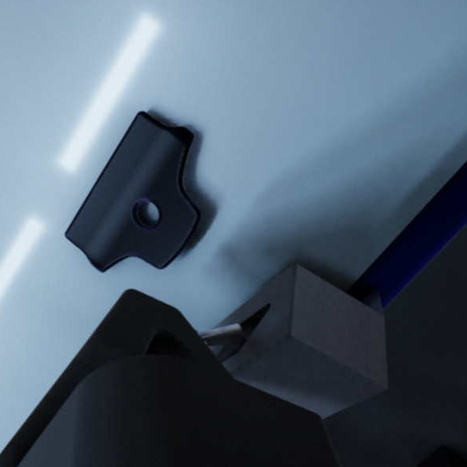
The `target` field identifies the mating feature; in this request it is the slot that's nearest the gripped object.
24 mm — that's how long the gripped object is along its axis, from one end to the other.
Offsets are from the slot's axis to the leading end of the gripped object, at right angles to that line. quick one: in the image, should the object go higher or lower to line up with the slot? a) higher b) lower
a
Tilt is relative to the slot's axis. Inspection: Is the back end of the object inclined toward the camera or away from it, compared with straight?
The back end is inclined 2° away from the camera.
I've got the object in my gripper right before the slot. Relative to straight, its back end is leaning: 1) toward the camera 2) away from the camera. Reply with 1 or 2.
2
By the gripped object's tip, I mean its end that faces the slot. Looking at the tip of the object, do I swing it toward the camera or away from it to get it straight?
Away
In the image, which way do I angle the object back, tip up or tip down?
Tip up
